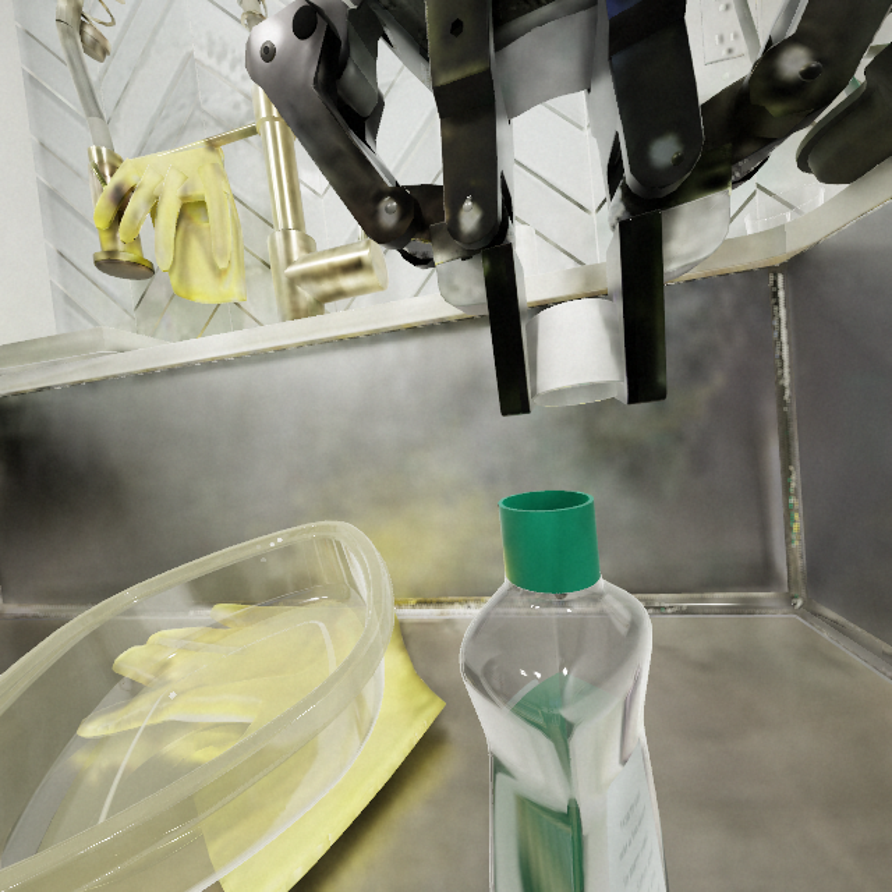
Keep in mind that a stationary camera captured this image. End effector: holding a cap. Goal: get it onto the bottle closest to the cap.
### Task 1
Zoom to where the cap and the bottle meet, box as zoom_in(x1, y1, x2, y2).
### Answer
zoom_in(440, 260, 710, 530)
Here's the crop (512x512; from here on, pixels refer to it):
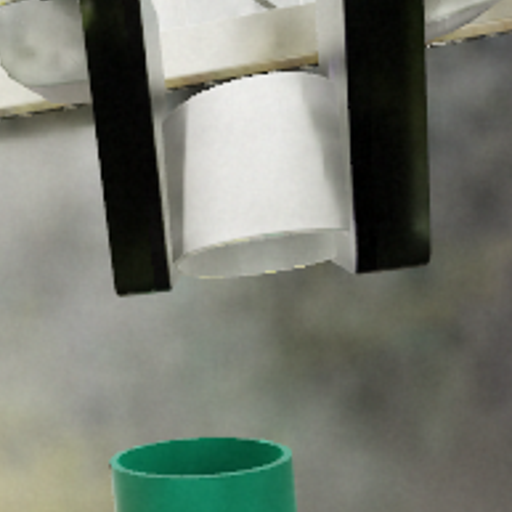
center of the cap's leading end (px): (262, 256)
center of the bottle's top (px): (197, 455)
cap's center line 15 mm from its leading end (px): (249, 143)
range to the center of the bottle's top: 8.1 cm
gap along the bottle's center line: 22 mm
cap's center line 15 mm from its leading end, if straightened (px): (252, 137)
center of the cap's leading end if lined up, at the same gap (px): (179, 262)
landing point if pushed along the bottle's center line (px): (278, 430)
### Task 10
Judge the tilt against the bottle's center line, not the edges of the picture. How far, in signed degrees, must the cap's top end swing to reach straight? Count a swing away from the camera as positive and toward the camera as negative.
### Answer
-10°
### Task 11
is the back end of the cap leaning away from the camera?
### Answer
yes
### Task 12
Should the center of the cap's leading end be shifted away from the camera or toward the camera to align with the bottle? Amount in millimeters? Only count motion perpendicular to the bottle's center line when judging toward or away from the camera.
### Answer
toward, 12 mm
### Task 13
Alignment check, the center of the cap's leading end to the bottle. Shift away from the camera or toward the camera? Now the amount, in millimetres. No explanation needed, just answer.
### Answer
toward, 12 mm
